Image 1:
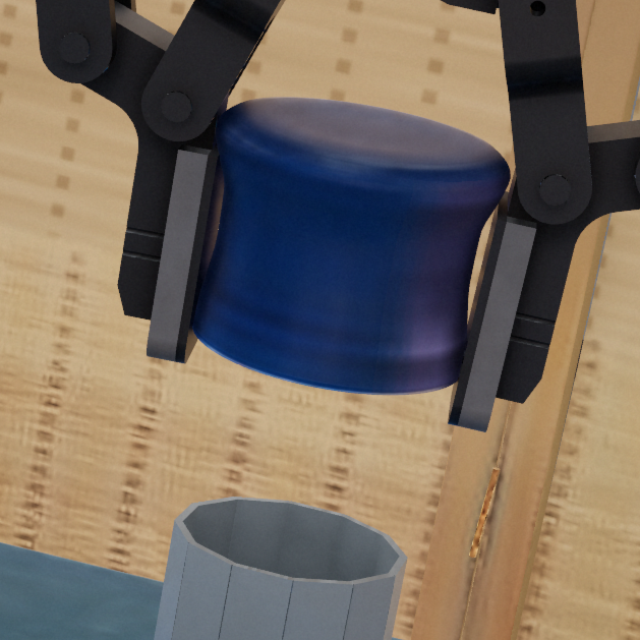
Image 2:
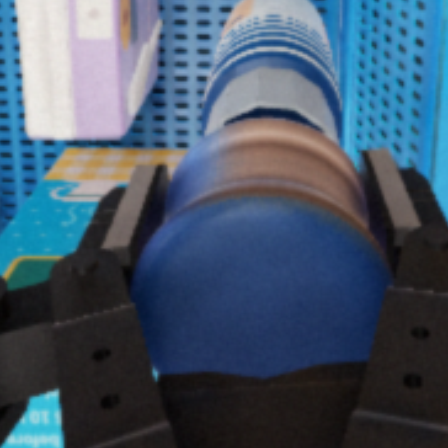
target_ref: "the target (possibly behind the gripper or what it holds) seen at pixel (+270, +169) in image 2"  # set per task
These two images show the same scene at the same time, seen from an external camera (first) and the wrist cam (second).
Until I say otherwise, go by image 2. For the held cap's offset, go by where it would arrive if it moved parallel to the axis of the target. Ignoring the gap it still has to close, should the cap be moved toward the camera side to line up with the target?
No

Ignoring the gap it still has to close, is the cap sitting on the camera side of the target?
Yes

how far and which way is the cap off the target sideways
0.6 mm left

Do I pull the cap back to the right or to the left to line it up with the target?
right

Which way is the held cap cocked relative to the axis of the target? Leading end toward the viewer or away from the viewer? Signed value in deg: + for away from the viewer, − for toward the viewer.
-3

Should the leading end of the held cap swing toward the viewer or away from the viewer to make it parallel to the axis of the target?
away

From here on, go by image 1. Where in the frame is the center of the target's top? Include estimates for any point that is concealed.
(292, 538)

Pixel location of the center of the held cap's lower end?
(327, 345)

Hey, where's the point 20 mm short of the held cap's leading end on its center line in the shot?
(348, 234)

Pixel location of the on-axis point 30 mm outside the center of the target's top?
(322, 373)

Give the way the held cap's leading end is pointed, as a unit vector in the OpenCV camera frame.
[-0.17, 0.94, 0.28]

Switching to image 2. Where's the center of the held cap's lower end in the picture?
(266, 210)

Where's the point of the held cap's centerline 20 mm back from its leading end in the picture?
(264, 261)

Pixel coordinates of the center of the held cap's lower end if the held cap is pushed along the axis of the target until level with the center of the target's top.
(268, 153)

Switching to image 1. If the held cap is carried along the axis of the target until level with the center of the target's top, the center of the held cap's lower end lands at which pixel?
(293, 529)

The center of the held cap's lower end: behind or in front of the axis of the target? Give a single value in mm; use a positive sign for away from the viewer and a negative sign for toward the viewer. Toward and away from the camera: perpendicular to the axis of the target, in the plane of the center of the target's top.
4.8
